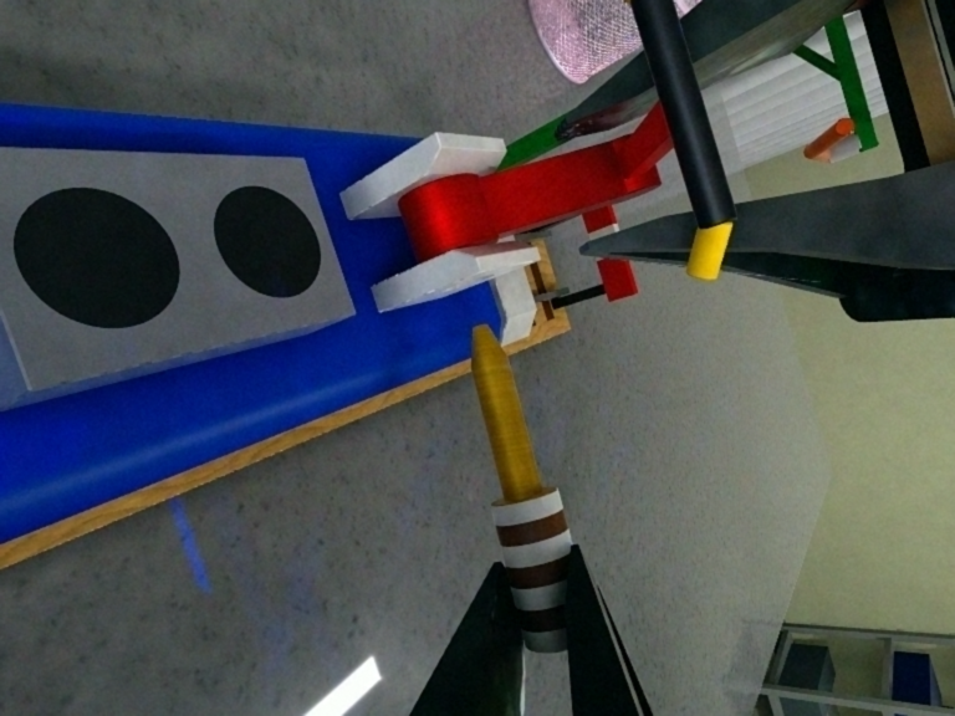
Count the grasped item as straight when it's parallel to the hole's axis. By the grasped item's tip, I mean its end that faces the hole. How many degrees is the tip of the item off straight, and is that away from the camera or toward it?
11°, away from the camera
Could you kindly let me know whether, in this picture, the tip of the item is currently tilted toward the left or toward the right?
The tip is tilted toward the right.
